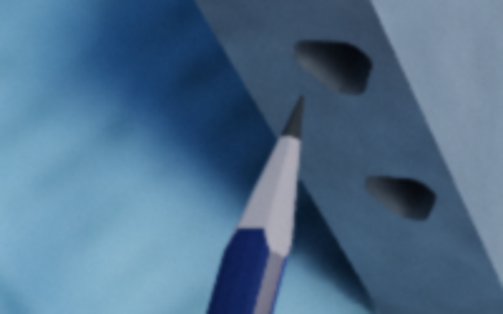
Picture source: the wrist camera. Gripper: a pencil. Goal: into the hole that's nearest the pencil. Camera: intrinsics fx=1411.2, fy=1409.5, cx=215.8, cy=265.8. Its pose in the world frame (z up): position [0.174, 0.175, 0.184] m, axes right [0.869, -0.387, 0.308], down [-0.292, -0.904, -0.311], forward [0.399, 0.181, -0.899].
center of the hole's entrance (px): x=334, y=65
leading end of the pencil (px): x=302, y=96
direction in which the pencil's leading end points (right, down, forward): [0.25, -0.88, 0.40]
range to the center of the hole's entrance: 15.9 cm
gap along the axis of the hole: 4.3 mm
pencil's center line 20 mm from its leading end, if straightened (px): x=235, y=243
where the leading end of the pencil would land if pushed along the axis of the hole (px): x=315, y=66
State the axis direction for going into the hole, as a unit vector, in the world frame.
[0.74, 0.68, 0.00]
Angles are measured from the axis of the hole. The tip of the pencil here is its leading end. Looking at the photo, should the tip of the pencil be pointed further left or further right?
It should be pointed further right.
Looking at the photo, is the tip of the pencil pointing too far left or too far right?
It's pointing too far left.
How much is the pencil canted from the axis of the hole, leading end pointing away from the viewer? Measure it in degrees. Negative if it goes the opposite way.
-1
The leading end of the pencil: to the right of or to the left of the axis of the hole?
left
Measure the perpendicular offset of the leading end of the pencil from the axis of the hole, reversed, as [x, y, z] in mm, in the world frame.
[1.1, -1.2, 2.1]
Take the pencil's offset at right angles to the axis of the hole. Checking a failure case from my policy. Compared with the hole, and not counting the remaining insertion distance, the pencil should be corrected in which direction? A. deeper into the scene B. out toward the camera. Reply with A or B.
B
